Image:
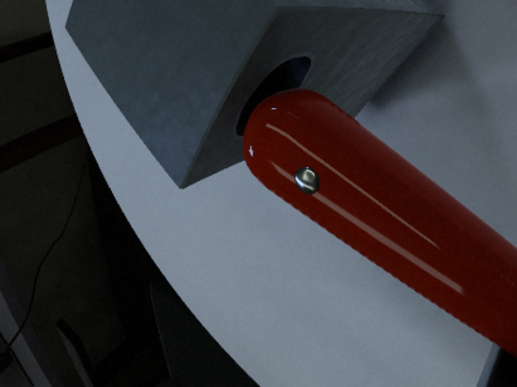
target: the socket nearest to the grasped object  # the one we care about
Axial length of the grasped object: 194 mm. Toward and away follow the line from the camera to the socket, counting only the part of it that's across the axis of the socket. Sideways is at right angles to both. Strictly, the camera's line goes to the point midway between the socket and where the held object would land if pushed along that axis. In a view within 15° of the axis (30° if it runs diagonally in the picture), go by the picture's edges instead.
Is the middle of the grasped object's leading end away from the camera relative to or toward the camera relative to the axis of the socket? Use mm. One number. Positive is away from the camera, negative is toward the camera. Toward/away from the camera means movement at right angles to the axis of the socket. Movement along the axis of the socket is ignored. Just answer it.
-6.4

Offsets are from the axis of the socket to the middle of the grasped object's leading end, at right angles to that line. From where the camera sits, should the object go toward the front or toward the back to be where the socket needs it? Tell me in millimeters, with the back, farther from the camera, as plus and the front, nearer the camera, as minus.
+6.4 mm

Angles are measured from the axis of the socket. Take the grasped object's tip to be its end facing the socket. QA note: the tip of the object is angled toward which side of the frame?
Left

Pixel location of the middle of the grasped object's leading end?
(255, 114)

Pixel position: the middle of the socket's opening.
(272, 97)

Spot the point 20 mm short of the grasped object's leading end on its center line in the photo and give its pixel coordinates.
(343, 177)

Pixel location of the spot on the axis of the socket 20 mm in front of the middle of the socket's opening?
(339, 170)

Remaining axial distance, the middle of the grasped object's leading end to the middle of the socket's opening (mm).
3.1 mm

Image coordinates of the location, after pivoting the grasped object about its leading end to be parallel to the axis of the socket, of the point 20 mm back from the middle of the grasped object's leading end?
(328, 195)
